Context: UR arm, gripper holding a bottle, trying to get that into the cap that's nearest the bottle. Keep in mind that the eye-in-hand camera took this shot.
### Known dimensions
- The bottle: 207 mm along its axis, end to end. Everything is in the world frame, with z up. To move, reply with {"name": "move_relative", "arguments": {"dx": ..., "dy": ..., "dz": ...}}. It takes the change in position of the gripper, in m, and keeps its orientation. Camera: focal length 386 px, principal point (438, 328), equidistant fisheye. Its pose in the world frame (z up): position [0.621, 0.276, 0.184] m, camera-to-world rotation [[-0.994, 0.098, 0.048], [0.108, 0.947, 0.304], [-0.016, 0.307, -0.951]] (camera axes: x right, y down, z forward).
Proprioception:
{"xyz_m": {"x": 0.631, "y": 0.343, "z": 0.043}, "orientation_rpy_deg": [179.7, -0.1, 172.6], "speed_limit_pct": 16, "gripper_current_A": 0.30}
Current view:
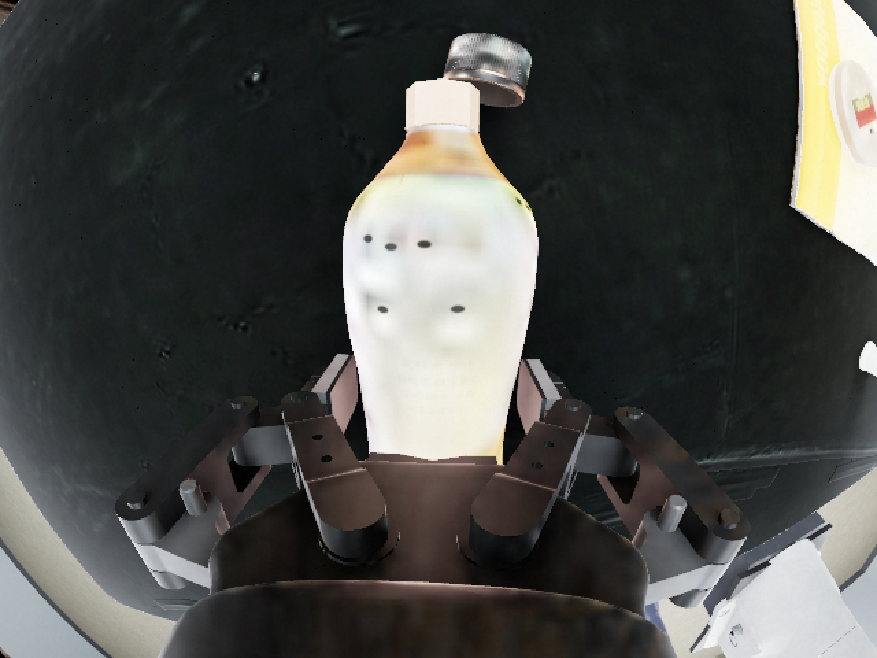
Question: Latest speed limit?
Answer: 16%
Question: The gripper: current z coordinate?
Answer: 0.043
